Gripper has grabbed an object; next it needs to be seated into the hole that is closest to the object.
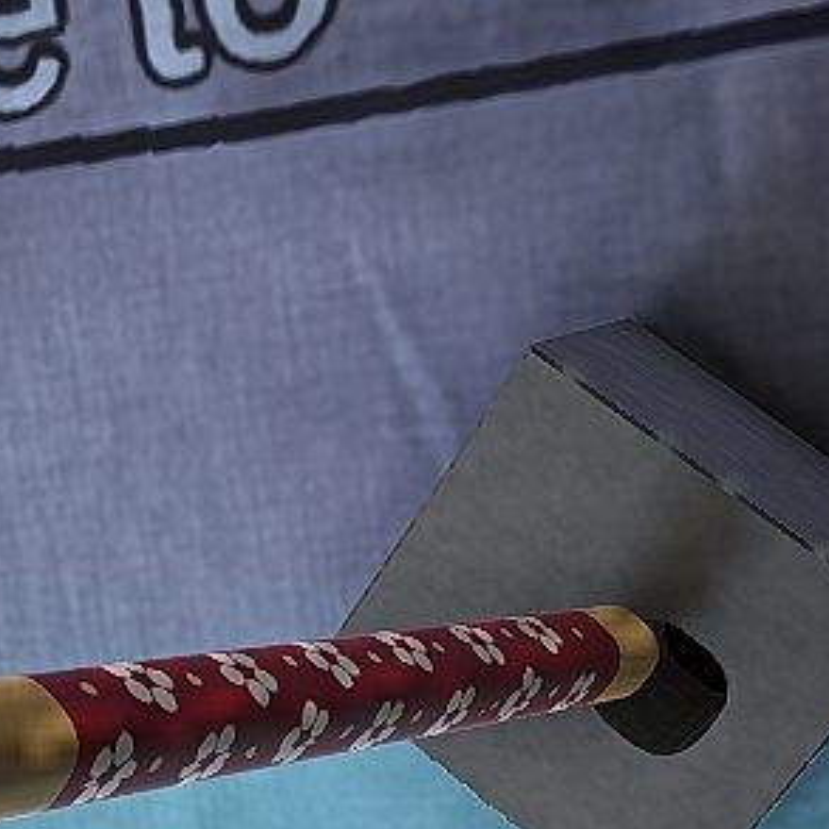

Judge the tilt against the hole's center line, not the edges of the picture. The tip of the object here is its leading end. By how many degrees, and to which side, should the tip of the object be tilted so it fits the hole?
8.3° to the left
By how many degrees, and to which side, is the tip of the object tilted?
8.3° to the right
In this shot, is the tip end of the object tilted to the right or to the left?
It's tilted to the right.
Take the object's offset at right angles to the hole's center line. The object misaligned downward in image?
No
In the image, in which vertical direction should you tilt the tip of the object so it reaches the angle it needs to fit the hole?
Up
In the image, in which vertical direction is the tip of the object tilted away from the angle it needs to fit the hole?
Down
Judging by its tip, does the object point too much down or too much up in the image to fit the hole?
down
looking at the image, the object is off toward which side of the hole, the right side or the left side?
the left side
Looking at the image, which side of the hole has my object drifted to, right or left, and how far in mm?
Left, 2.7 mm
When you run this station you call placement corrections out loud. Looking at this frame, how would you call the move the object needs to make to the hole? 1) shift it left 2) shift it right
2
